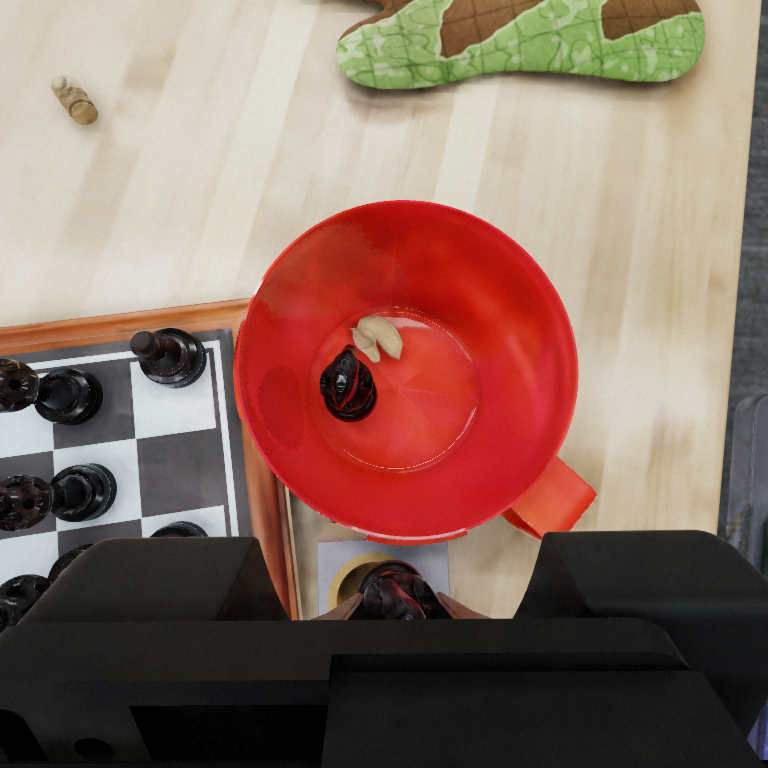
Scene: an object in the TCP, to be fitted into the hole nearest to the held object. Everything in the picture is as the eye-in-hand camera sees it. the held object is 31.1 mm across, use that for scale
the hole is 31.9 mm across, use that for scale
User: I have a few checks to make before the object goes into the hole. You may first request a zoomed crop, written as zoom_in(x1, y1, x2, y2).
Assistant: zoom_in(260, 468, 560, 768)
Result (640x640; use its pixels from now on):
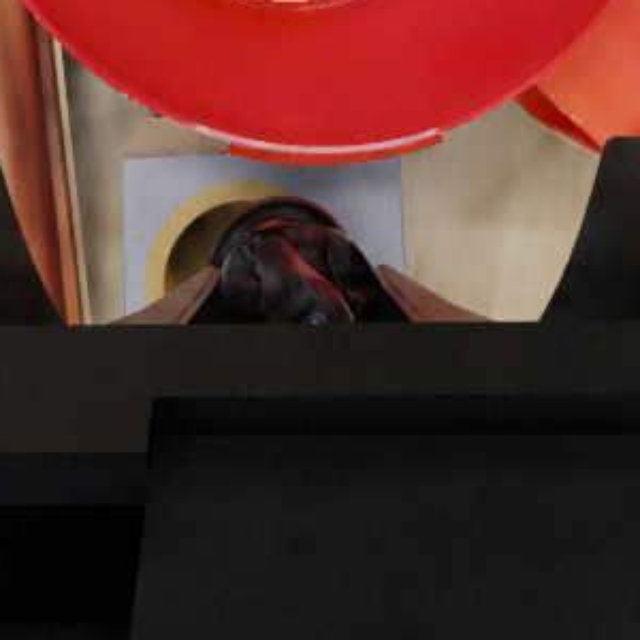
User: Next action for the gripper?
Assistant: Swing the object's rear end 13 deg further from the camera, pivoting on its leading end. Shift the object 8.2 mm to the left. Then slide it straight in.
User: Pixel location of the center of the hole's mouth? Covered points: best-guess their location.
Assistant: (242, 283)
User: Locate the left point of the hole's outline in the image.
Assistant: (164, 300)
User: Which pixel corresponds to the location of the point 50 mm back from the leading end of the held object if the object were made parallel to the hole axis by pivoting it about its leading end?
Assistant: (310, 395)
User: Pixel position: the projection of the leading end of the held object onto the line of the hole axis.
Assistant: (242, 289)
